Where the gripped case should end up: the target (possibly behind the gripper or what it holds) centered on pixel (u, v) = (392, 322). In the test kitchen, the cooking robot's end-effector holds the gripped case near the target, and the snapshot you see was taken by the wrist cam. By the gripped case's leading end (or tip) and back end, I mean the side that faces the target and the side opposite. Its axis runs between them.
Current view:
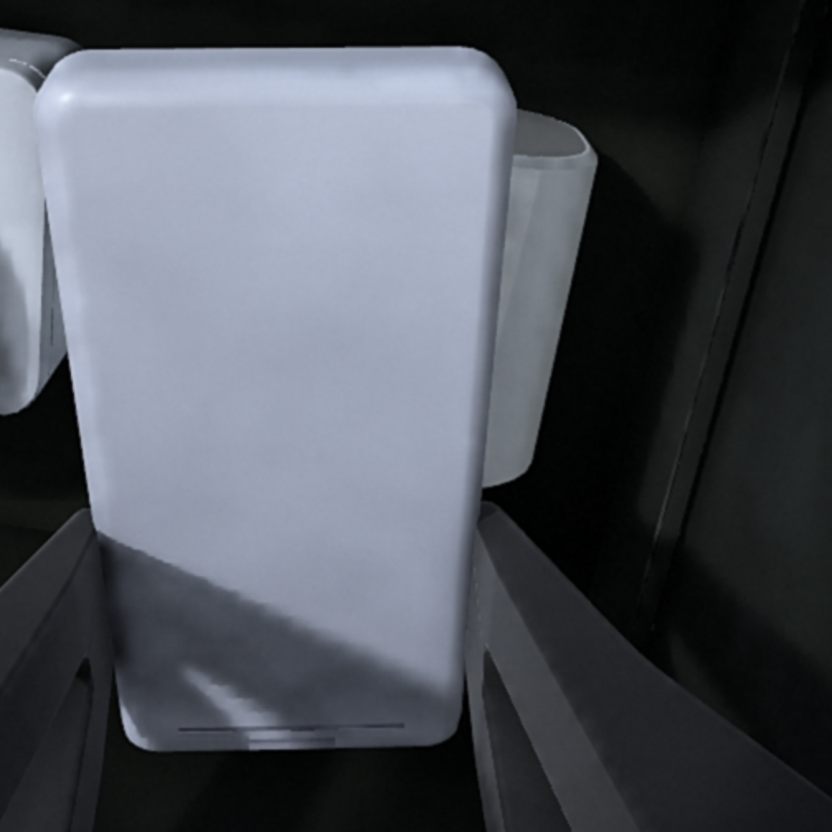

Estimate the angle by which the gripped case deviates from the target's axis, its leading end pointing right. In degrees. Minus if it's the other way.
-5
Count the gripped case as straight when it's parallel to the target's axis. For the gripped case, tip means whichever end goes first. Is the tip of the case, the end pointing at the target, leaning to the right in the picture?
No
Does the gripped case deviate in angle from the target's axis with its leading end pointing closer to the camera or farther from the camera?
closer
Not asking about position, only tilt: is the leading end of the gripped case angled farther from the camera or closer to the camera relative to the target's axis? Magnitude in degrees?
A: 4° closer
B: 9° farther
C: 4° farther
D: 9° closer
D
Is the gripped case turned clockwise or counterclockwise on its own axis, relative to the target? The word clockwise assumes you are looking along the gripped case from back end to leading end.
counterclockwise
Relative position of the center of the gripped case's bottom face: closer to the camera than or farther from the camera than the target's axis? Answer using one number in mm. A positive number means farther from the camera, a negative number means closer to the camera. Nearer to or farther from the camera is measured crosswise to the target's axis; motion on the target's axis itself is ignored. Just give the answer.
6.6
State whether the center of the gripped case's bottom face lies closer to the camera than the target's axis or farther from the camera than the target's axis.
farther
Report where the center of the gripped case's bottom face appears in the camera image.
[286, 436]
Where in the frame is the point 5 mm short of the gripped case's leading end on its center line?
[285, 470]
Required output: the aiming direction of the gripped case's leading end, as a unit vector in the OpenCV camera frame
[-0.02, -0.49, 0.87]
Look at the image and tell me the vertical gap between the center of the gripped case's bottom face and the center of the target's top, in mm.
16.2 mm
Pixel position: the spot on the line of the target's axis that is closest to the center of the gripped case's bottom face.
[392, 388]
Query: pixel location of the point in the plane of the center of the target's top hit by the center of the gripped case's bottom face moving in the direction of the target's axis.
[299, 365]
